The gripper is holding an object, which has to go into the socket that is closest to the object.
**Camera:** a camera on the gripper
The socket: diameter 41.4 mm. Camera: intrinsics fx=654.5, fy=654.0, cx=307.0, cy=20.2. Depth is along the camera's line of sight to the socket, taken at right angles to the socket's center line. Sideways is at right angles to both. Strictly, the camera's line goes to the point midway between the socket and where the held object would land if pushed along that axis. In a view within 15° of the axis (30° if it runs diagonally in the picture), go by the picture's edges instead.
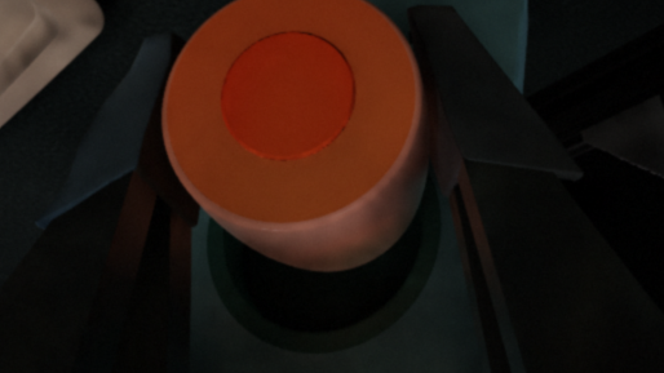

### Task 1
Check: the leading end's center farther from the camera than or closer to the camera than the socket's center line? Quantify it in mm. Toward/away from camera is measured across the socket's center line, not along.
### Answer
1.8 mm farther
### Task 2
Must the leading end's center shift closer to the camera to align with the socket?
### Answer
yes
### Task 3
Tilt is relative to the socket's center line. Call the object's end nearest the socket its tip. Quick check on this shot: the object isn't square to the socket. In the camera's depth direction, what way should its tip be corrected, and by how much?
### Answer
Toward the camera, 12°
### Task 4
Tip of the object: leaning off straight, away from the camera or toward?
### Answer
Away
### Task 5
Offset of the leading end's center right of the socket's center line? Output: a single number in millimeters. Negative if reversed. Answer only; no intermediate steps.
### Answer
6.3
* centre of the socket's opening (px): x=319, y=221
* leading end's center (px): x=327, y=171
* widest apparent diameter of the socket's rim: 209 px
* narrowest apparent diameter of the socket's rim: 191 px
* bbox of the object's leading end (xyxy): [235, 83, 423, 272]
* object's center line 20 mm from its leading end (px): x=310, y=138
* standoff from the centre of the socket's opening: 12.7 mm
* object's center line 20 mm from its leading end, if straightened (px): x=300, y=119
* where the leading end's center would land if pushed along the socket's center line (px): x=342, y=198
